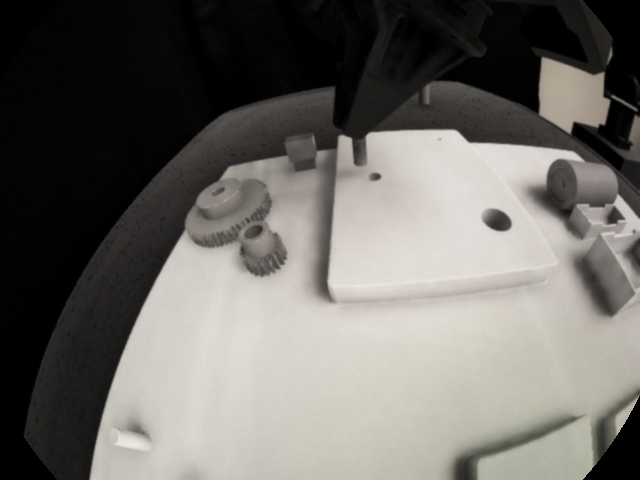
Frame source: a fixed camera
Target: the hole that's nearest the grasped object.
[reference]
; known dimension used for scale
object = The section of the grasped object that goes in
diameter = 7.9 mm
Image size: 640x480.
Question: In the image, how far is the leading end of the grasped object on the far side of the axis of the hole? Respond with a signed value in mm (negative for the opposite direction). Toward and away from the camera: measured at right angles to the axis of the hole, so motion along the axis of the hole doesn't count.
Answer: 4
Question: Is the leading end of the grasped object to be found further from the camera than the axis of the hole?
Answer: yes
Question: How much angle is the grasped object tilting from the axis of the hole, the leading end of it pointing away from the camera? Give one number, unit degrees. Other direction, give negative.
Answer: 0
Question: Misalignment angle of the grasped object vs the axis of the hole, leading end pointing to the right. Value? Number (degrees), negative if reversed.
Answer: -2
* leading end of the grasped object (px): (360, 163)
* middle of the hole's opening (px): (373, 176)
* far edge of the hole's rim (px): (373, 172)
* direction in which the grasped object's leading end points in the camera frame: [0.15, 0.71, 0.69]
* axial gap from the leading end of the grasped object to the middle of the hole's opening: 7 mm
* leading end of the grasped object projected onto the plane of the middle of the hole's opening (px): (361, 174)
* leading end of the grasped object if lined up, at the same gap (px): (372, 165)
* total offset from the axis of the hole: 8 mm
